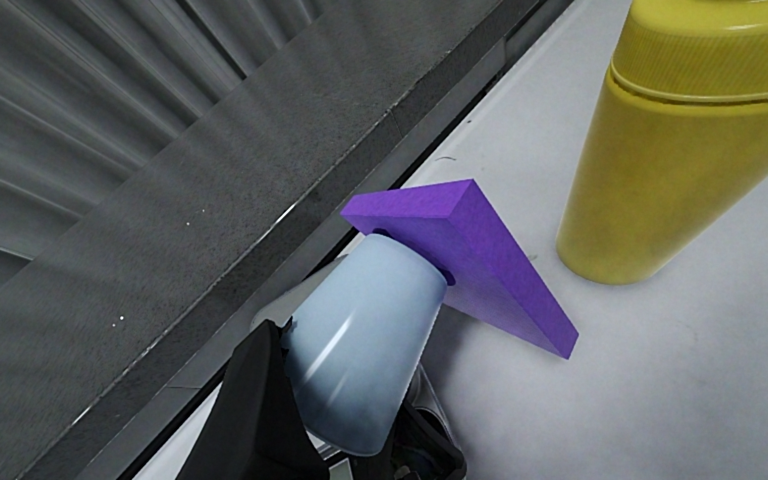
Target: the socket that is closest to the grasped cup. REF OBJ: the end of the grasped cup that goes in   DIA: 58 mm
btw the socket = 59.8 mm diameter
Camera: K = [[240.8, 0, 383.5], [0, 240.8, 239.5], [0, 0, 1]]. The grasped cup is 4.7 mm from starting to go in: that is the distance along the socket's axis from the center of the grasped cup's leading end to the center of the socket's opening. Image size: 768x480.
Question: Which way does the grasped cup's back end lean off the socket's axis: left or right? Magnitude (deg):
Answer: 0 degrees
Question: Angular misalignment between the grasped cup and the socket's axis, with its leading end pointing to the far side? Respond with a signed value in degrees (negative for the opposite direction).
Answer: 1
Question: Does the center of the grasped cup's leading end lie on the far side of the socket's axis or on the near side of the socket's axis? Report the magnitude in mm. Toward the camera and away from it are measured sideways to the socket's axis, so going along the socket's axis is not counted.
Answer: Can't tell exactly from this view: probably between 9.0 mm to the near side and 2.0 mm to the far side. A closer look or another angle would help.
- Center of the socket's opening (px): x=411, y=258
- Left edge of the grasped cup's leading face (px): x=368, y=235
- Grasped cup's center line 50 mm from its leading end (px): x=357, y=335
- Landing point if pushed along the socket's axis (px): x=410, y=254
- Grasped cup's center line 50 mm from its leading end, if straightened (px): x=356, y=335
